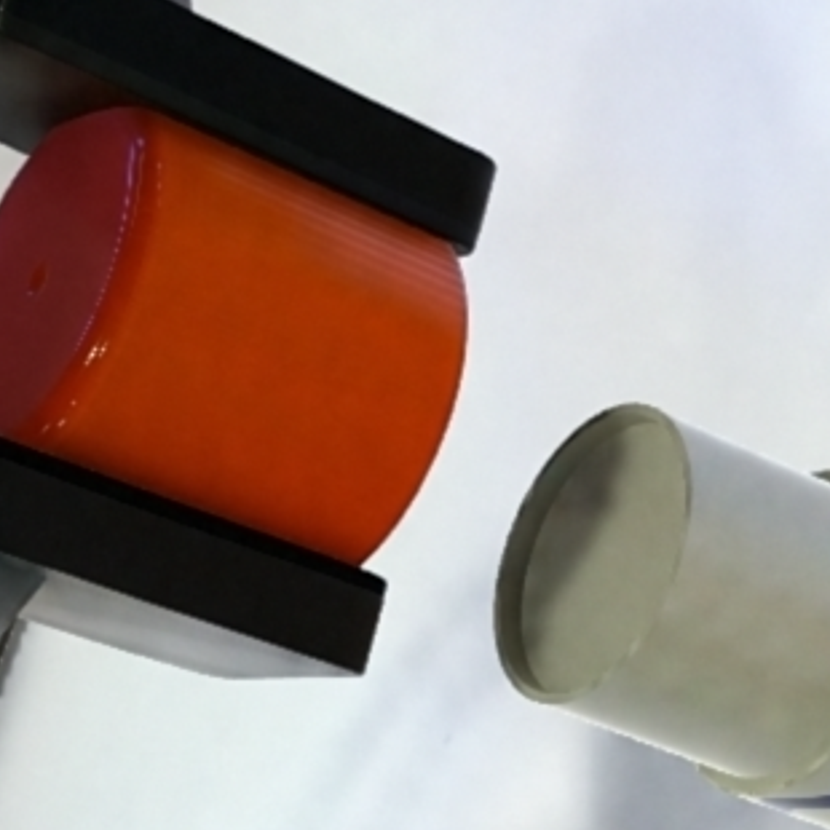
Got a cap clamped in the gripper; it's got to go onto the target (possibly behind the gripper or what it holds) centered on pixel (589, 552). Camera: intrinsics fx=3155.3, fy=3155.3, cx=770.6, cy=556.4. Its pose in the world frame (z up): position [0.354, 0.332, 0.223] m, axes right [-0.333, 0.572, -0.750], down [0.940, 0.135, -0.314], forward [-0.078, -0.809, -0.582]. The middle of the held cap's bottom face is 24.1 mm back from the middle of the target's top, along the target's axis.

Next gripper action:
Shift the cap 3 mm toward the bottom of the picture and 3 mm further from the camera. Then guide it straight on.

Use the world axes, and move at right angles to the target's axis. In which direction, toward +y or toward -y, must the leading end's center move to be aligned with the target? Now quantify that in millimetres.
4 mm -y

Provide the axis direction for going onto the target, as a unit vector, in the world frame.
[0.00, 0.00, -1.00]

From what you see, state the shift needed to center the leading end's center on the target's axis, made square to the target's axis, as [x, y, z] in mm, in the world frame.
[2.7, -3.5, 0.0]

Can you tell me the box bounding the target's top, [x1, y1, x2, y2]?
[493, 402, 692, 705]

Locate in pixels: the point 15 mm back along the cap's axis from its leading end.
(164, 333)

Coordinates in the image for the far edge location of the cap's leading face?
(272, 379)

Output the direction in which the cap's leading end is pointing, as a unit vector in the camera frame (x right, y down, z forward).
[0.75, 0.32, 0.58]

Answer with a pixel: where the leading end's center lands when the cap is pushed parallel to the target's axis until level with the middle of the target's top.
(627, 524)

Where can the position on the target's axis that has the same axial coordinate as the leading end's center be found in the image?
(316, 442)
